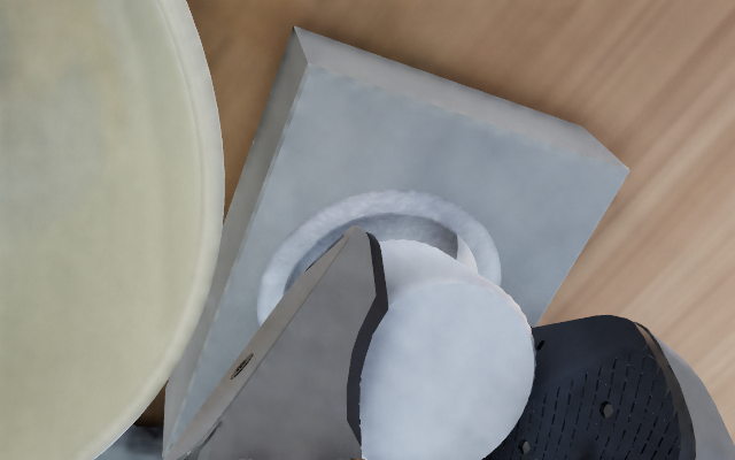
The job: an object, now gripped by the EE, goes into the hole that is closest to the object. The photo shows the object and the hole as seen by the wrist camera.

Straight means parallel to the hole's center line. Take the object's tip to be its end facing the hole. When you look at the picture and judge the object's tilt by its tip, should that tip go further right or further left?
The tip should go further right.

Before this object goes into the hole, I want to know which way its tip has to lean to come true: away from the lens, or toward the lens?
Toward the lens

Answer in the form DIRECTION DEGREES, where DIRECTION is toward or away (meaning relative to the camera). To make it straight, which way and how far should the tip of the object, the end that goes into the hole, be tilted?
toward 14

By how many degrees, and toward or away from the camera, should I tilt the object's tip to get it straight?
14 degrees, toward the camera.

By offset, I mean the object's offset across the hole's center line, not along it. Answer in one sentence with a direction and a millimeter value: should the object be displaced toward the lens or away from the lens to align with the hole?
It should be displaced 0.7 mm toward the lens.

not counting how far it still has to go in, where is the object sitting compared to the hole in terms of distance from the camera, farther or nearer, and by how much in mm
farther, 0.7 mm

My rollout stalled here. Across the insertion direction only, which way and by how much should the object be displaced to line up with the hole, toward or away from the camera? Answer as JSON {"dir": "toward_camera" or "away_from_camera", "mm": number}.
{"dir": "toward_camera", "mm": 0.7}
